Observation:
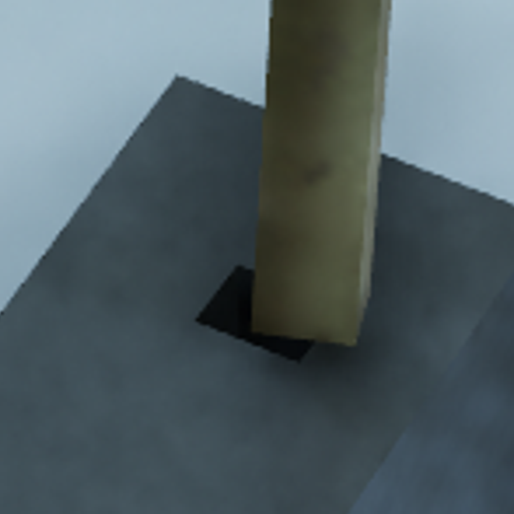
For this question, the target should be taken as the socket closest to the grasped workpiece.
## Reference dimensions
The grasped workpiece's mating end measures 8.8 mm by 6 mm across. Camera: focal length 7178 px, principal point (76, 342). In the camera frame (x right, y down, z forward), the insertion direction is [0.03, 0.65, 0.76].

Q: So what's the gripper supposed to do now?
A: Tilt the grasped workpiece's top 3 degrees left and 4 degrees closer to the camera, pivoting on its lower end. Turn it 19 degrees clockwise, as seen from its top. Move the grasped workpiece 3 mm left and 2 mm farther from the camera. Then slide it straight in.
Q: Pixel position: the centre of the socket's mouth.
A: (268, 313)
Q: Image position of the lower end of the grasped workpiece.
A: (310, 314)
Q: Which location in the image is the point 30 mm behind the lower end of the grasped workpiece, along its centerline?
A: (327, 41)
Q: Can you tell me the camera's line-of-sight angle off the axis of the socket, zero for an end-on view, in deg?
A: 41 degrees
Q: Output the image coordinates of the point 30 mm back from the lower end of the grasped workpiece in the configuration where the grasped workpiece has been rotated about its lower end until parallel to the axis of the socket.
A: (307, 59)
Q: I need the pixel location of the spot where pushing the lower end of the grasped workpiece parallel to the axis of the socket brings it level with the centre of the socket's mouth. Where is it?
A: (310, 331)
